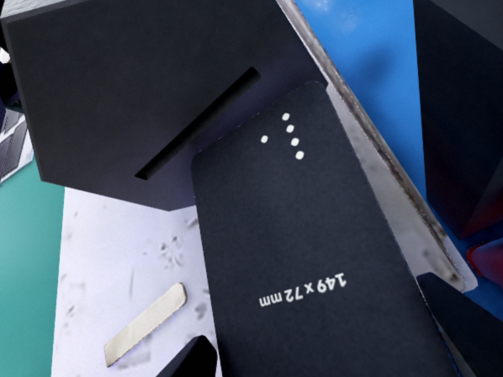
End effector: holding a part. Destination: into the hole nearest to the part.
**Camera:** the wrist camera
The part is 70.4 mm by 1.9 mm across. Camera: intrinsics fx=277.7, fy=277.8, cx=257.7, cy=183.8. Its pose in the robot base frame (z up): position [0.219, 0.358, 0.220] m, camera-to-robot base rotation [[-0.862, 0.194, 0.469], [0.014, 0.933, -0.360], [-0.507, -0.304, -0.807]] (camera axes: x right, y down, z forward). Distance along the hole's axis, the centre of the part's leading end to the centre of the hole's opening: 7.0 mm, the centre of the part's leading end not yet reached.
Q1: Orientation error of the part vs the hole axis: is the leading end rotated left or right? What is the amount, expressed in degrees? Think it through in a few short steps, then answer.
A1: Leading end at (246, 122)
50 mm back along its center line: (276, 230)
If it were straight, that would be at (293, 220)
The difference has a component of 18.2 px left
At about 2.84 px/mm, that's 18.2 / 2.84 = 6.4 mm
Its tail end leans asin(6.4 / 50) = 7° that way, so its leading end points right
Answer: right, 7°
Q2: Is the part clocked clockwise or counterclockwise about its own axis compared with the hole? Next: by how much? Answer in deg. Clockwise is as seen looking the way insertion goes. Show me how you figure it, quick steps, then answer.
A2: Across its leading end, its midline runs from (193, 156) to (312, 79)
Matched to the hole, that would run from (193, 156) to (312, 79)
So it's rolled about 0°
Answer: 0°
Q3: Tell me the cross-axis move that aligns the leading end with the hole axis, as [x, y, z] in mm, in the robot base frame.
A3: [19.8, 8.2, 9.3]
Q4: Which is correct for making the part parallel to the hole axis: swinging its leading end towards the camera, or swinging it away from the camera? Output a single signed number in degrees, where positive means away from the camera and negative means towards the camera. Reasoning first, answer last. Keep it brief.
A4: If it were straight, the part would be seen about 47° from end-on
It's seen about 52° from end-on
Its tail end leans 52 - 47 = 5° away from the camera, so its leading end points towards the camera
Answer: 5
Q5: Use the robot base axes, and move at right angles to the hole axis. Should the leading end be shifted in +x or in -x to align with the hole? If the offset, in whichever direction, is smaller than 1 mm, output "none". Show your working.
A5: Move right ≈ -23.4 mm, along [-0.85, -0.35, -0.40]
Move away from the camera ≈ 0.1 mm, along [0.37, 0.15, -0.92]
x: -23.4 × -0.85 + 0.1 × 0.37 = 19.9 mm
Answer: +x
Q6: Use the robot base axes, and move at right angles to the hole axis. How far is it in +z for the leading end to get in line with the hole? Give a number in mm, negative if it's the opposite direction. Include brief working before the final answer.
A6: Move right ≈ -23.4 mm, along [-0.85, -0.35, -0.40]
Move away from the camera ≈ 0.1 mm, along [0.37, 0.15, -0.92]
z: -23.4 × -0.4 + 0.1 × -0.92 = 9.3 mm
Answer: 9.3
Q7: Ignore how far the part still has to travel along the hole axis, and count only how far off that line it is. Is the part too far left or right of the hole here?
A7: right
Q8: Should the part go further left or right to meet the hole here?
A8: left
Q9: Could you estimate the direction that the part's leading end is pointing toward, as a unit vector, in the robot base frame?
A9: [0.23, -0.97, 0.04]
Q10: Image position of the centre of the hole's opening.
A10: (192, 130)
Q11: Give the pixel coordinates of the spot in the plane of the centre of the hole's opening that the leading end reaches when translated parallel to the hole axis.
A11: (241, 111)
